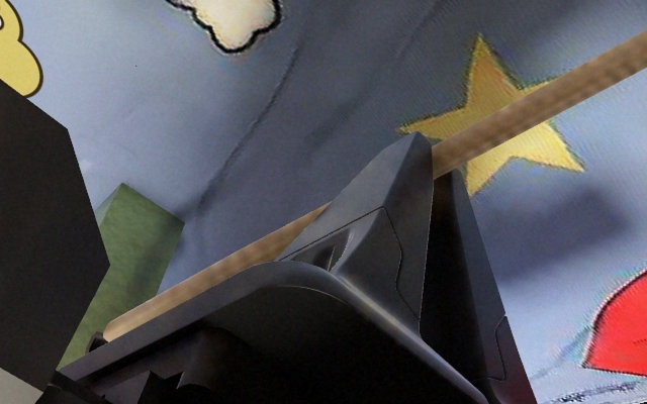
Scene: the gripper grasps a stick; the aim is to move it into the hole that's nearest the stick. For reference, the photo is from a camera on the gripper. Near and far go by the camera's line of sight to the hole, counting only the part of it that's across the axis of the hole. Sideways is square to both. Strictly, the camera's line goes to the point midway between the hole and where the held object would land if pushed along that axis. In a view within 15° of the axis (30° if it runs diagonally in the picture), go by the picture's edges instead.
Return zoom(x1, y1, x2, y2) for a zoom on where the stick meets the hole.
zoom(80, 280, 190, 390)
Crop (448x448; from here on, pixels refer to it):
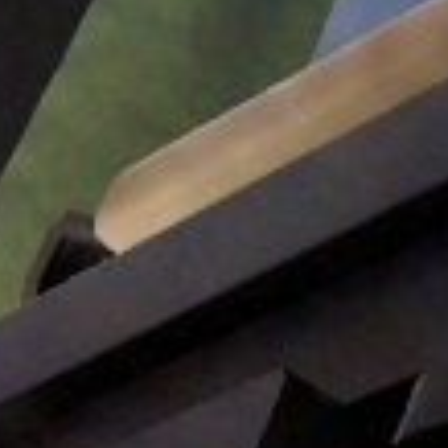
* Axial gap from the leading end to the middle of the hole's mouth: 4.6 mm
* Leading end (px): (132, 223)
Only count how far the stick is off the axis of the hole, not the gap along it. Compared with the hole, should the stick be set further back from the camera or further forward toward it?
Further forward
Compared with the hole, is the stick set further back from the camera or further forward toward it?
Further back
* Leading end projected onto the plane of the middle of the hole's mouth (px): (104, 245)
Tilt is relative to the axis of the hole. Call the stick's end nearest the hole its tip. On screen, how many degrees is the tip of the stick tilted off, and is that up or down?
5°, up
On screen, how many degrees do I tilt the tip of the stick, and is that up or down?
5°, down
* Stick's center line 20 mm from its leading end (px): (274, 147)
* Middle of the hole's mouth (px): (98, 291)
